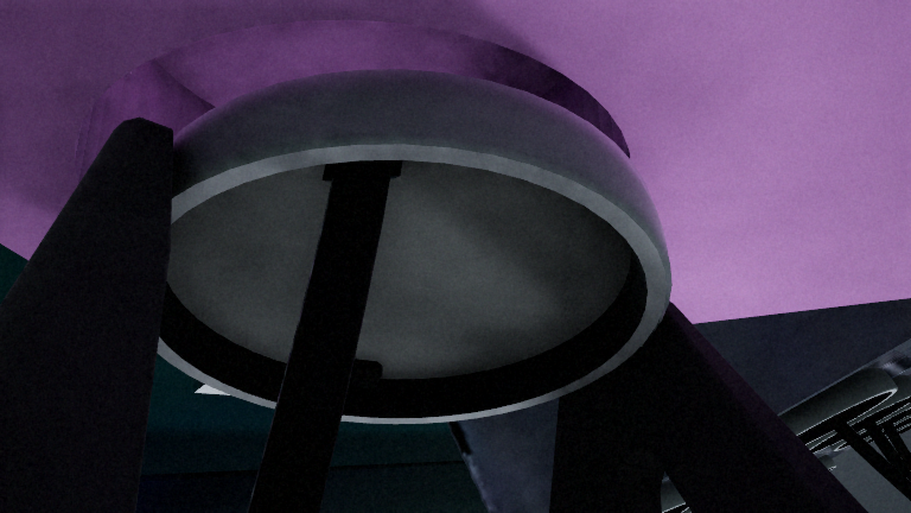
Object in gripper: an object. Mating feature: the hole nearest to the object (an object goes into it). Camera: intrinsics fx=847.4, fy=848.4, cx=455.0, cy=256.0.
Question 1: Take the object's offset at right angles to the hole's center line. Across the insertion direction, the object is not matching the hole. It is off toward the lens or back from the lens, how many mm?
Toward the lens, 3.3 mm.
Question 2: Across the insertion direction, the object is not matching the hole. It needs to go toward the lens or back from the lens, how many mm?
Back from the lens, 3.3 mm.
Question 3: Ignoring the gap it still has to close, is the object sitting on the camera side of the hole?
Yes
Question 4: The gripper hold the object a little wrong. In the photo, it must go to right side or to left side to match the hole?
Left side
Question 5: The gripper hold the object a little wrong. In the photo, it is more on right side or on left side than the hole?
Right side
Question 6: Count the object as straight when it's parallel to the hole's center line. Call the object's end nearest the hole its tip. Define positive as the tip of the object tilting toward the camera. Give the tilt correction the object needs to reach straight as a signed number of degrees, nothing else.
8
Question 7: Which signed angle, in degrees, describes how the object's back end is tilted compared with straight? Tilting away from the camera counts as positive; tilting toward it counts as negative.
-8°
